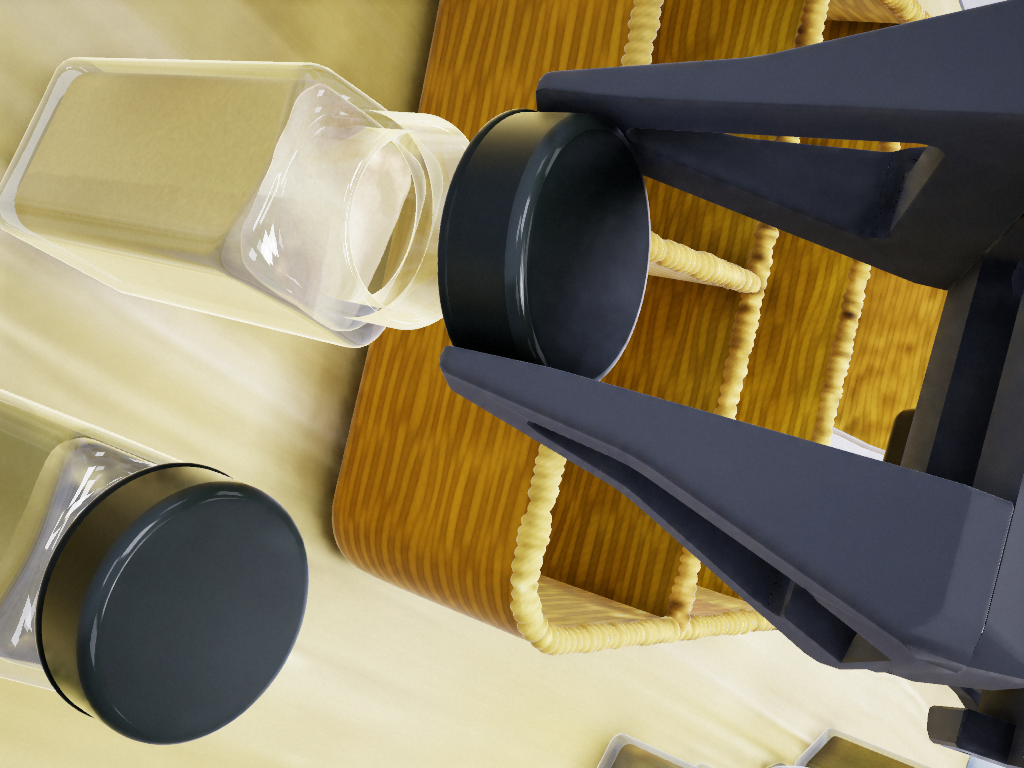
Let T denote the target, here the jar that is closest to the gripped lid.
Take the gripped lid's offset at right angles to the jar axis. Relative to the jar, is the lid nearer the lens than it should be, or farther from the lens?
Nearer
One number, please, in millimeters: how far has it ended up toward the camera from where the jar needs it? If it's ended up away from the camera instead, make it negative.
+5.4 mm
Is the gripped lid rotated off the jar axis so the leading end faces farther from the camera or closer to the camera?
closer
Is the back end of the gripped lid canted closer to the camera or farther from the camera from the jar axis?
farther
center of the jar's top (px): [421, 224]
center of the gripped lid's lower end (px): [516, 250]
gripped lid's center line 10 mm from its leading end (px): [572, 255]
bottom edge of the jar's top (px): [406, 331]
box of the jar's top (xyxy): [340, 114, 493, 330]
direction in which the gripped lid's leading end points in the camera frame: [-0.84, -0.13, 0.52]
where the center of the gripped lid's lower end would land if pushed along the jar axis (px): [398, 232]
